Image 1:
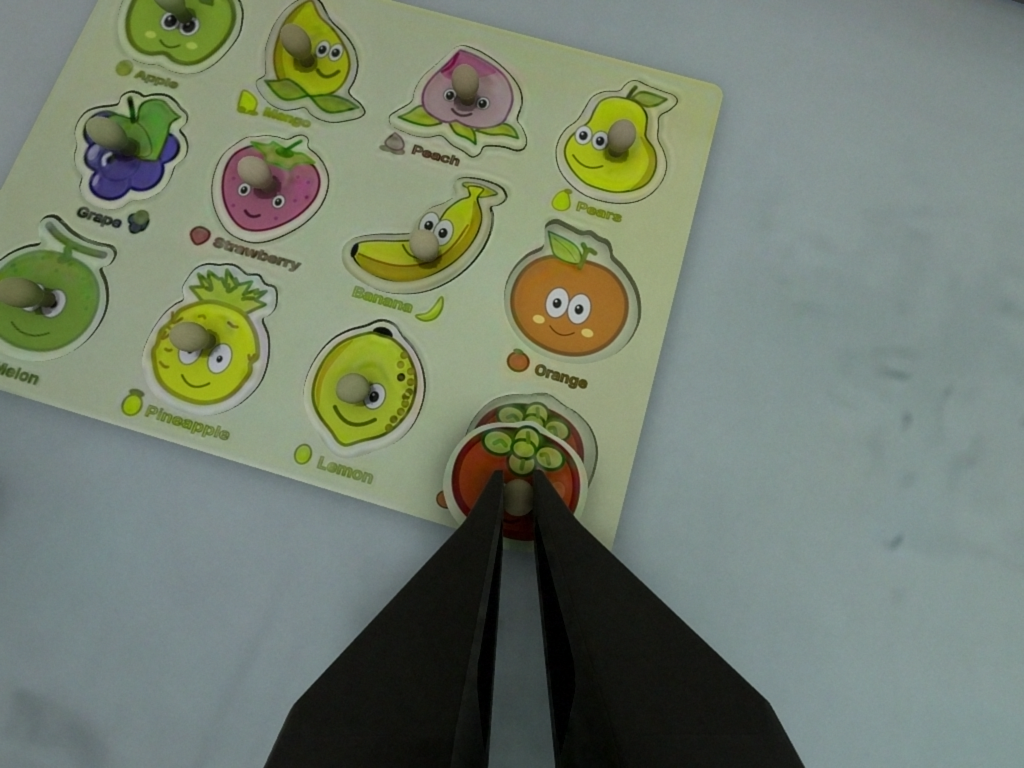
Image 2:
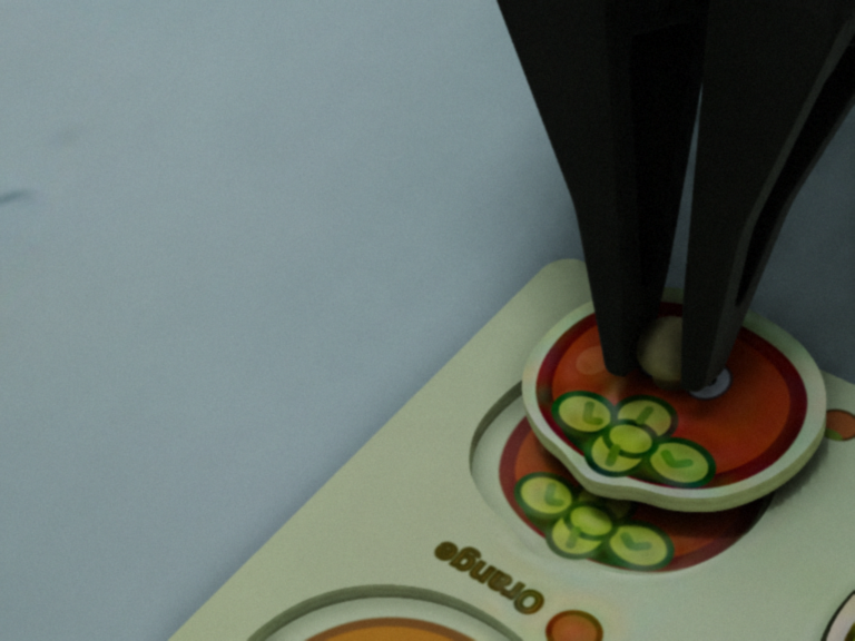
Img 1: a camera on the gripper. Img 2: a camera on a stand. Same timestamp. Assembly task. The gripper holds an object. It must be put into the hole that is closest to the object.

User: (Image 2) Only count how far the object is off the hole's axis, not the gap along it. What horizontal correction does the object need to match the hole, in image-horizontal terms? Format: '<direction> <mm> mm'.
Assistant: left 9.7 mm
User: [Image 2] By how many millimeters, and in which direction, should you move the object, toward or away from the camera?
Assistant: 7.0 mm toward the camera
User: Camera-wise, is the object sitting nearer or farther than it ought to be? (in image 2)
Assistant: farther
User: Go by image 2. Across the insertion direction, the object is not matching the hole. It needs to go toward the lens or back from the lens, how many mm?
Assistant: Toward the lens, 7.0 mm.
